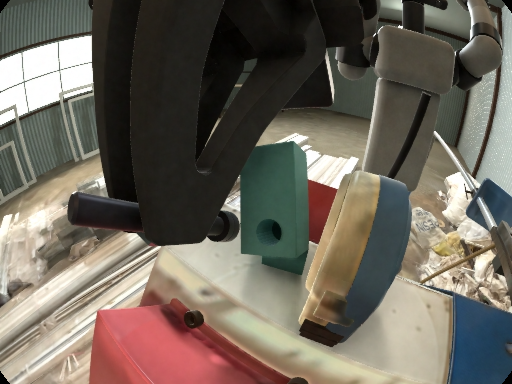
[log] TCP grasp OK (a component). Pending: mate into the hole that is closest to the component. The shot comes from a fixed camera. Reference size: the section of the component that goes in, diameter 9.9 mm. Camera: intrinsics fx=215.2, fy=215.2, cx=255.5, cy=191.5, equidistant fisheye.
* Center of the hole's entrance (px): (268, 232)
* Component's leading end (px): (227, 226)
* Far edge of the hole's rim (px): (256, 234)
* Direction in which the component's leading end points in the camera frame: [0.43, 0.18, 0.88]
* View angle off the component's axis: 33 deg
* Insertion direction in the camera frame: [0.45, 0.08, 0.89]
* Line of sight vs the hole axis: 24 deg
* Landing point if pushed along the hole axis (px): (253, 224)
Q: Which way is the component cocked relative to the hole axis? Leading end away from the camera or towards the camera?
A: Away
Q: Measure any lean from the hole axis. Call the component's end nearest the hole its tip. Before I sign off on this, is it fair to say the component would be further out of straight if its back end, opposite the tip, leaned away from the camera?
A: No
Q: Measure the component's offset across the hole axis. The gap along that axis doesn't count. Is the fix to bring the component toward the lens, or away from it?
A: Toward the lens, 5.9 mm.
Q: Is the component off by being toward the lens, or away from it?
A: Away from the lens, 5.9 mm.
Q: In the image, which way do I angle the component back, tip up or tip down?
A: Tip up
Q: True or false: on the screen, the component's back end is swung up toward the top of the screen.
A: True
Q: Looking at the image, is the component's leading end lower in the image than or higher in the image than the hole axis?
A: Higher
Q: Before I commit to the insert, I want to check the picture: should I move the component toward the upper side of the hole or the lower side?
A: Move it toward the lower side in the picture.
